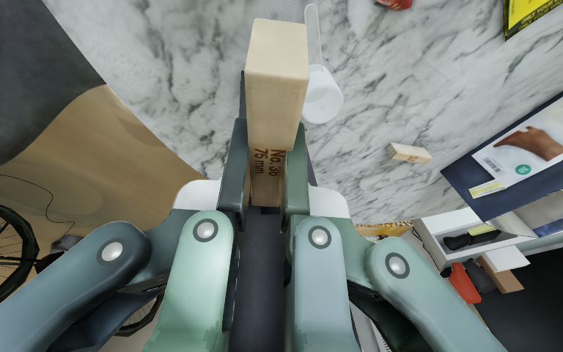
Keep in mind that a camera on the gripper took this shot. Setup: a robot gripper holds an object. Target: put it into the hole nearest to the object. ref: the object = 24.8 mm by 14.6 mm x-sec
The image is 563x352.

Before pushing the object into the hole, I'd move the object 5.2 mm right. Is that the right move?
No. Tilt the object's rear end 10 degrees farther from the camera, pivoting on its leading end. Roll it 6 degrees counterclockwise, as seen from its rear end. Then make that move, and push it straight in.
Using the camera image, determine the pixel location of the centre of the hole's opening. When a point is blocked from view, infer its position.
(275, 192)
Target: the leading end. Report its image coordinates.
(266, 186)
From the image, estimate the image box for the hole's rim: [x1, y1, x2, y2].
[258, 173, 294, 214]
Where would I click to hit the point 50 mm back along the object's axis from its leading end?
(272, 118)
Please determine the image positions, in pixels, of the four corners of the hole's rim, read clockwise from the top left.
(258, 174), (287, 173), (294, 213), (260, 214)
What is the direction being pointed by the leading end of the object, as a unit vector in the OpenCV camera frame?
[-0.10, 0.51, 0.85]
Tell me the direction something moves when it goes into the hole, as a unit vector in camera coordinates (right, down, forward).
[-0.10, 0.65, 0.75]
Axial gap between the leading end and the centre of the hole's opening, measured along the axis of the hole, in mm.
6.1 mm
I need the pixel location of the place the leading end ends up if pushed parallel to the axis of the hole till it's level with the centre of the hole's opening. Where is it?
(266, 192)
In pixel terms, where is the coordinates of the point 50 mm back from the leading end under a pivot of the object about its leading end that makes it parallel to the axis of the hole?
(272, 103)
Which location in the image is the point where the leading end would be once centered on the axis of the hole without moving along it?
(276, 186)
